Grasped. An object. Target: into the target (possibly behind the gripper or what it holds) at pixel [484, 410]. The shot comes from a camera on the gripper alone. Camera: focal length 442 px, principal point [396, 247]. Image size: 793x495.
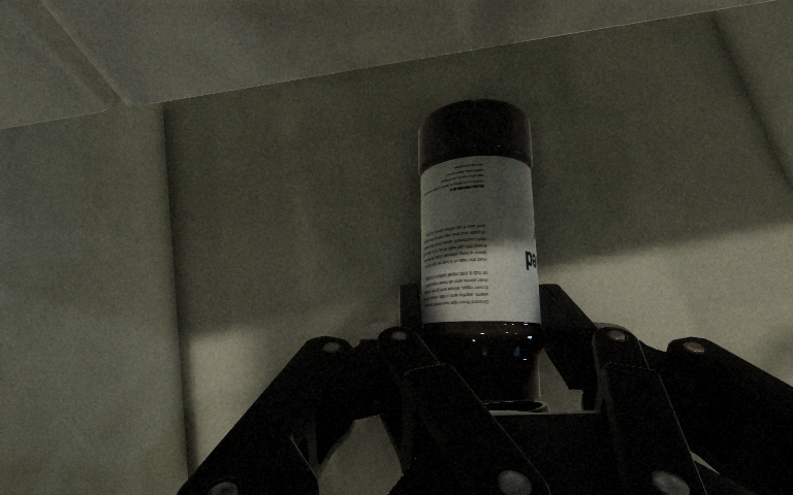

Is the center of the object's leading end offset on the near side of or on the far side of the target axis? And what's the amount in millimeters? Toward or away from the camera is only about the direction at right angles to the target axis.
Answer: Hard to tell from this view: probably between 4.0 mm to the near side and 8.0 mm to the far side. I'd look again from closer, or from another side.
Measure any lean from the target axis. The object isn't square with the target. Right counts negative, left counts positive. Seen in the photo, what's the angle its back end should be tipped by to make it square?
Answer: 8.5°
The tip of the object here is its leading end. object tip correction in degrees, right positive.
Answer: 8.5
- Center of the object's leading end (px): [482, 394]
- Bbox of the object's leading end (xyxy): [427, 389, 540, 400]
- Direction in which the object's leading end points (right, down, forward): [-0.01, 0.97, -0.23]
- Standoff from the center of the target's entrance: 5.7 mm
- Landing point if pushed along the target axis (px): [485, 411]
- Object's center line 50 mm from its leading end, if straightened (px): [458, 259]
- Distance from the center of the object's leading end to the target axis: 2.2 mm
